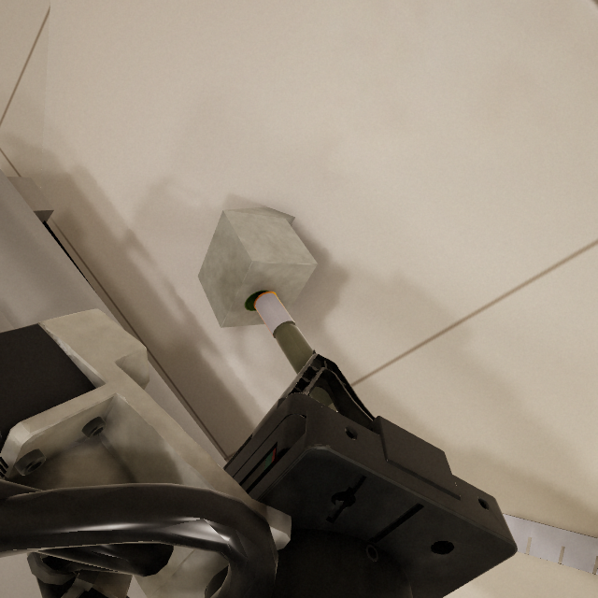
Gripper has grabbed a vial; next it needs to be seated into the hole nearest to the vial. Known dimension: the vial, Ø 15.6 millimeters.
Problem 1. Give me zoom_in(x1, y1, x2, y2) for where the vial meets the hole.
zoom_in(220, 250, 360, 390)
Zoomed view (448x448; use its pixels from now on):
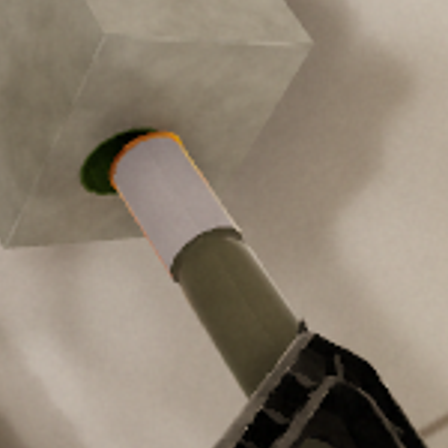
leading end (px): [146, 162]
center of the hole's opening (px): [124, 162]
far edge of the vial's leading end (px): [158, 185]
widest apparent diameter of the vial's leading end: 82 px
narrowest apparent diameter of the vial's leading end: 51 px
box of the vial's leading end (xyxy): [109, 131, 182, 193]
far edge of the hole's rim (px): [137, 184]
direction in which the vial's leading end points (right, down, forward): [-0.48, -0.65, 0.59]
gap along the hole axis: 1.7 mm
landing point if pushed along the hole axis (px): [143, 156]
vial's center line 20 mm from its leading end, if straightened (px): [190, 241]
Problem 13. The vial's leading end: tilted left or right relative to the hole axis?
left
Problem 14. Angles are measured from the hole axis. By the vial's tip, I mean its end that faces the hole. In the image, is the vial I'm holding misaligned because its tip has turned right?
No
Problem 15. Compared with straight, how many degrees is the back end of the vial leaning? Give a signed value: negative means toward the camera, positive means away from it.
-4°
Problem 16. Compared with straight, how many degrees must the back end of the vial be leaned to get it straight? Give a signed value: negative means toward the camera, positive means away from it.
+4°
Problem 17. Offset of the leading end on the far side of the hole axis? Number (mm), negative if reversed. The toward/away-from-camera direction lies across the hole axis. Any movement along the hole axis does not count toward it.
1.3
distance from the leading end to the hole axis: 3.9 mm
